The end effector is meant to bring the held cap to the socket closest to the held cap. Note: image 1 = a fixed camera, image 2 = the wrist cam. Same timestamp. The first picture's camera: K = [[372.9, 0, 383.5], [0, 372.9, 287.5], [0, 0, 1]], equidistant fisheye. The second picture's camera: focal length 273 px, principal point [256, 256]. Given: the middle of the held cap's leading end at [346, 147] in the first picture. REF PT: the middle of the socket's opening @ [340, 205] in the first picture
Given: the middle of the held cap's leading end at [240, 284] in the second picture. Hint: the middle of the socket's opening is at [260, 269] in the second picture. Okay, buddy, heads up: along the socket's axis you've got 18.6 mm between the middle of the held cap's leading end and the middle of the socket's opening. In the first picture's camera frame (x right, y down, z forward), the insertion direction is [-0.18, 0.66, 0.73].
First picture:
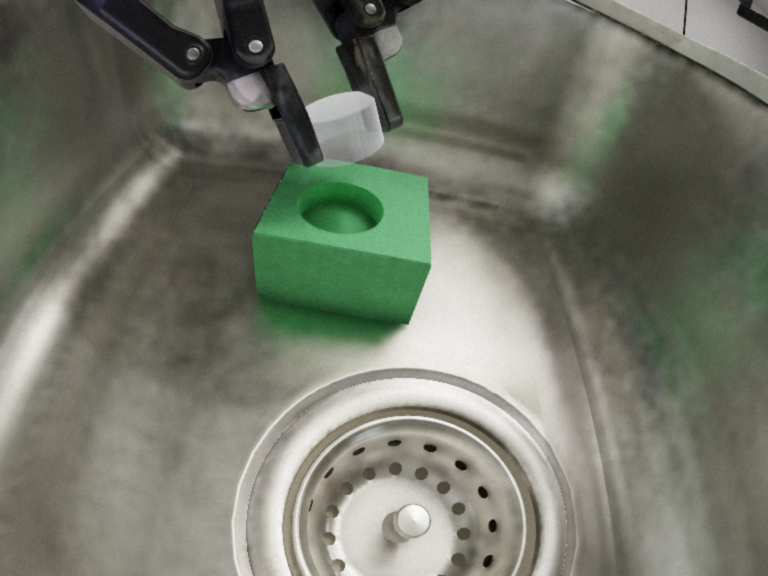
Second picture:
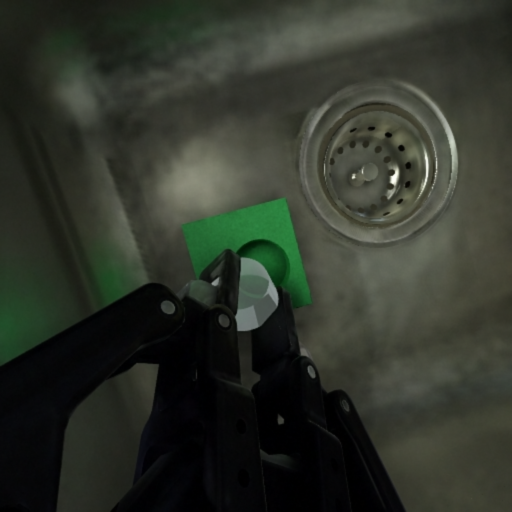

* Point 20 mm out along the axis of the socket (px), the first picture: [347, 160]
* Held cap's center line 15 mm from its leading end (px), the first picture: [335, 112]
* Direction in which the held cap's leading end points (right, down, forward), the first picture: [0.20, 0.65, 0.73]
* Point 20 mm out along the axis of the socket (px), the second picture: [264, 273]
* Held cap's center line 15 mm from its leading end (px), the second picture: [245, 301]
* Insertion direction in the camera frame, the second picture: [-0.08, -0.06, 0.99]
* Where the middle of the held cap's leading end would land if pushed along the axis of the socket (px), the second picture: [239, 279]
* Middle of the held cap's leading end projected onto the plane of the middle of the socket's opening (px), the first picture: [340, 186]
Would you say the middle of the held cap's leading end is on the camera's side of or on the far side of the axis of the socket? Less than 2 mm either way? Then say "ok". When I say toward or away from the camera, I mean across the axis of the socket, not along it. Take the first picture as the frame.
Far side
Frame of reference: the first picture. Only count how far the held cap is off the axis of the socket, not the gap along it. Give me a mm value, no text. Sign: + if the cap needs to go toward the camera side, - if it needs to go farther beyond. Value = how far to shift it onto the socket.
13
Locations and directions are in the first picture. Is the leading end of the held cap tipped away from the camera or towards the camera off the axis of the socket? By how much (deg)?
0 degrees
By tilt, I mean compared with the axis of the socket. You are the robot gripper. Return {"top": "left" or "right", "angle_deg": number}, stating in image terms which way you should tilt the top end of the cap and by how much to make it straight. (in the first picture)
{"top": "right", "angle_deg": 22}
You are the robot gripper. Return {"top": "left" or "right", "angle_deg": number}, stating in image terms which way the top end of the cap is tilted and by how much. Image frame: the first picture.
{"top": "left", "angle_deg": 22}
